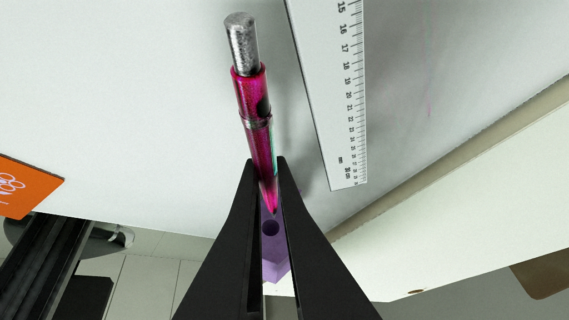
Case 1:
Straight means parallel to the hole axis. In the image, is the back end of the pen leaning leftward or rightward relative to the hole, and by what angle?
Leftward, 4°

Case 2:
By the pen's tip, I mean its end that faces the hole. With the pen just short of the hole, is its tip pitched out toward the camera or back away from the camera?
Back away from the camera

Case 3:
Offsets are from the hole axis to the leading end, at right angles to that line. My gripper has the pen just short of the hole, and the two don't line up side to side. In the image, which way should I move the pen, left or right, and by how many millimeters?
Left, 2 mm

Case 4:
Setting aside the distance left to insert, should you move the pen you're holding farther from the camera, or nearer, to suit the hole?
Nearer

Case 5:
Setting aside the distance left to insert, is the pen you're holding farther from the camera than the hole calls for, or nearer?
Farther

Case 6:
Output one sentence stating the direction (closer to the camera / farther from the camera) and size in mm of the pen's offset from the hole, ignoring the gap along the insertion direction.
The pen is 5 mm farther from the camera.
